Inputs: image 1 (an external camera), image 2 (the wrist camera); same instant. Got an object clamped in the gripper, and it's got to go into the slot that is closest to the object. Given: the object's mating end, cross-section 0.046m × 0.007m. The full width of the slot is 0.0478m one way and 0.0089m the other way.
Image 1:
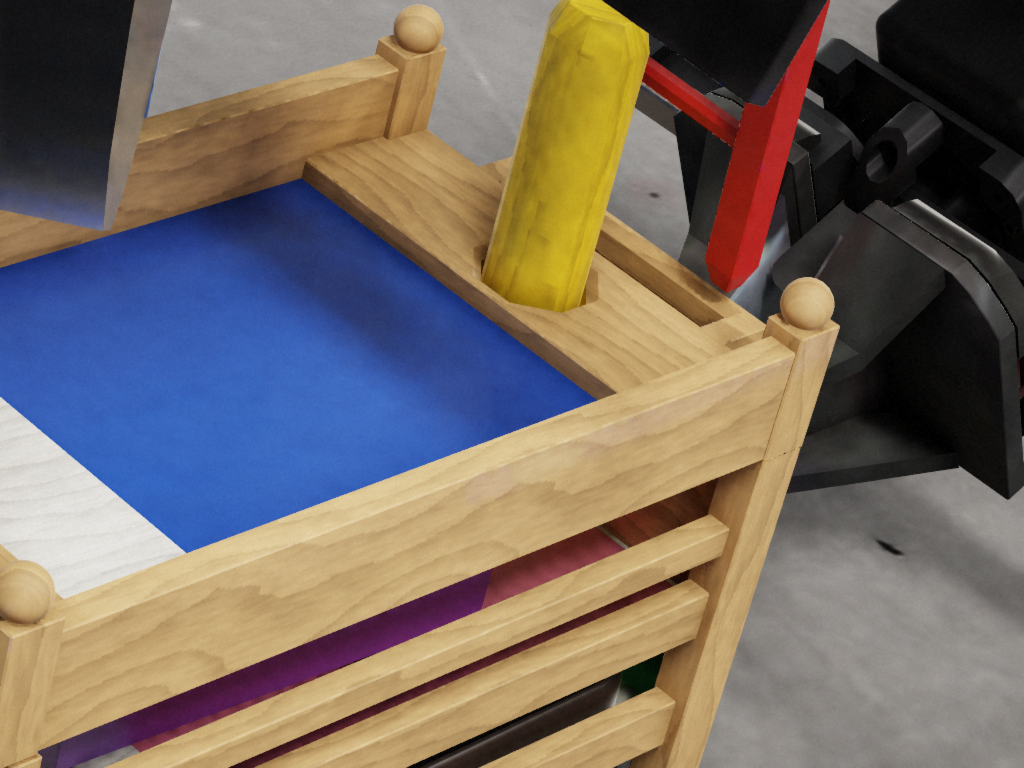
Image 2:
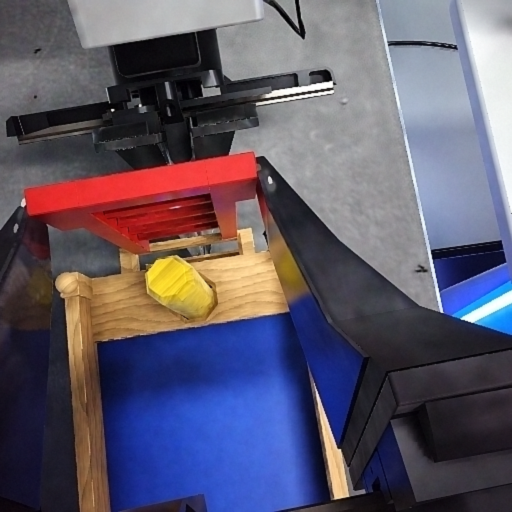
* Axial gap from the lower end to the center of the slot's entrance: 4 mm
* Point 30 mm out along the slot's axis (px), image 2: [173, 236]
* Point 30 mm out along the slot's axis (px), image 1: [658, 100]
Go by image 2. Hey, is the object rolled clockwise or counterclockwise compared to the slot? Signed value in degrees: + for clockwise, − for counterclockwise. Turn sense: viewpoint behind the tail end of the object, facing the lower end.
-1
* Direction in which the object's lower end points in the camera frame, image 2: [-0.03, 0.11, 0.99]
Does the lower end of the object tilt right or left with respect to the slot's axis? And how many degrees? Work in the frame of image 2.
4 degrees left
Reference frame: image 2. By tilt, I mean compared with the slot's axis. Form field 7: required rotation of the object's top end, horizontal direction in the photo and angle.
Left, 4°
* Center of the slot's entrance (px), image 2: [186, 252]
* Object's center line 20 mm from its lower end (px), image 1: [668, 135]
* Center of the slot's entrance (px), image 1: [617, 246]
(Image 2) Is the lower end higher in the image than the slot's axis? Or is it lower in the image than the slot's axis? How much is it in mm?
5 mm higher
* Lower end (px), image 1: [646, 225]
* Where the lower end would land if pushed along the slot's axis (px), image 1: [641, 242]
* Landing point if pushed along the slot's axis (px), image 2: [187, 241]
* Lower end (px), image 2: [186, 239]
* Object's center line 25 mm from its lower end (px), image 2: [179, 231]
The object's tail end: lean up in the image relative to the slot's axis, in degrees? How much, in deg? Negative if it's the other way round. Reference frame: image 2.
-6
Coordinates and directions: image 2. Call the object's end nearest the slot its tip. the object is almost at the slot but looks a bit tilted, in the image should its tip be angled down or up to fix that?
its tip should be angled down.
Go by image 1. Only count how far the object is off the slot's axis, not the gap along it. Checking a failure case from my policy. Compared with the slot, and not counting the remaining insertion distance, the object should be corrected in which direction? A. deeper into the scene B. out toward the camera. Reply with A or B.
B
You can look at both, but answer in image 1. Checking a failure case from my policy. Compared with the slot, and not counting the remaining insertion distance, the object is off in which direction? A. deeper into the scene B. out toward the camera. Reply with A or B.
A
